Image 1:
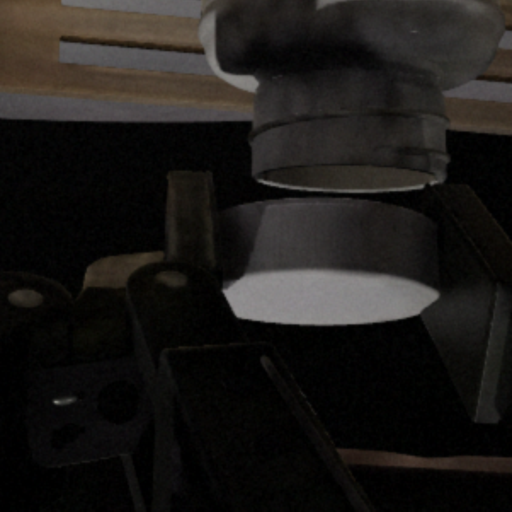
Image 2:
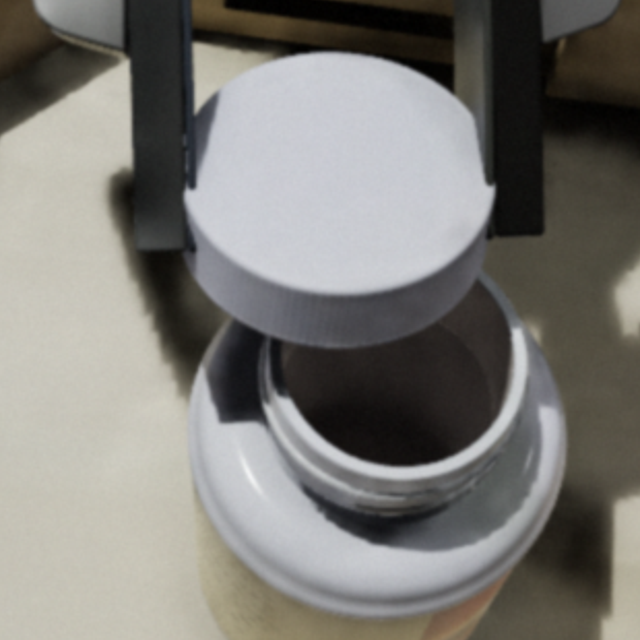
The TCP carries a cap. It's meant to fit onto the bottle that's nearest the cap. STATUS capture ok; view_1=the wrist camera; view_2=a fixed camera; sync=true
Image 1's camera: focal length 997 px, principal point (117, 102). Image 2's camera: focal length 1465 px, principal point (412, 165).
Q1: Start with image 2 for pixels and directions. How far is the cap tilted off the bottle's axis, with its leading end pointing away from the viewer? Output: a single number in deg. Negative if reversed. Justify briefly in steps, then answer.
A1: If it were straight, the cap would be seen about 28° from end-on
It's seen about 39° from end-on
Its rear end leans 39 - 28 = 11° away from the viewer, so its leading end points toward the viewer
Final answer: -11
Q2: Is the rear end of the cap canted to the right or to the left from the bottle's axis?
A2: left
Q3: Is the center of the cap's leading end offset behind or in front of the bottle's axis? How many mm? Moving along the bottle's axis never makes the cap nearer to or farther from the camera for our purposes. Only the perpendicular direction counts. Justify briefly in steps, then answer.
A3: Image 2: leading end at (334, 220), bottle at (399, 352)
Image 1: leading end at (314, 234), bottle at (347, 179)
Let g be the gap along the axis, d the offset away from image 2's camera, and s the offset to the right in image 2
s ≈ -11.7 mm
In image 2 it looks 14.2 mm out along the axis: 0.4 g + 0.91 d + 0.07 s = 14.2
In image 1 it looks 9.2 mm out along the axis: 0.99 g - 0.13 d + 0.07 s = 9.2
Solving: g = 11.6 mm, d = 11.4 mm
Final answer: behind, 11.4 mm
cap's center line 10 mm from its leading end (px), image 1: (316, 293)
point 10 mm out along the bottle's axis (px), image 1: (347, 234)
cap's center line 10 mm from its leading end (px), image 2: (338, 170)
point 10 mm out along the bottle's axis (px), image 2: (407, 321)
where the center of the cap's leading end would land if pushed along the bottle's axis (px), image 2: (328, 260)
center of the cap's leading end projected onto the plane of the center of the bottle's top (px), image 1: (314, 165)
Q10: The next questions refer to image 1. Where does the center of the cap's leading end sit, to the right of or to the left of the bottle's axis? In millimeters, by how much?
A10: left, 5.7 mm
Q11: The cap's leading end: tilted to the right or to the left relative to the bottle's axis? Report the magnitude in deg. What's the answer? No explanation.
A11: left, 2°
